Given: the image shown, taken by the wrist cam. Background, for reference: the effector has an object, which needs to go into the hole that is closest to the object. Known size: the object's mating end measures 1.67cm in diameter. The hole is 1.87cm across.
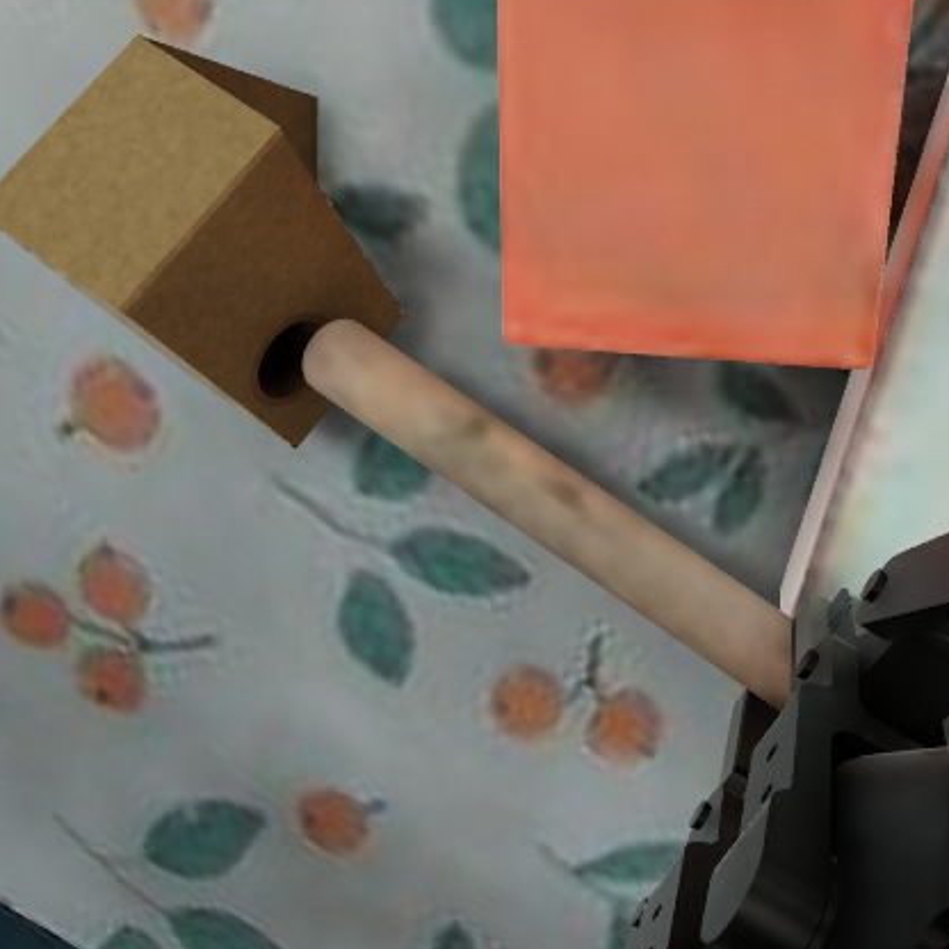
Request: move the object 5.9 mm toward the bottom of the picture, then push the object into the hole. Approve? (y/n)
Yes. It's already straight, so go ahead.
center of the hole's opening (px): (293, 360)
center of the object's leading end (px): (320, 344)
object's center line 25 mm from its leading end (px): (415, 409)
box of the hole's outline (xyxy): [258, 320, 326, 398]
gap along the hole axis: 3.4 mm
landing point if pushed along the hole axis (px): (308, 336)
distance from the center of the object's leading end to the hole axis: 5.9 mm
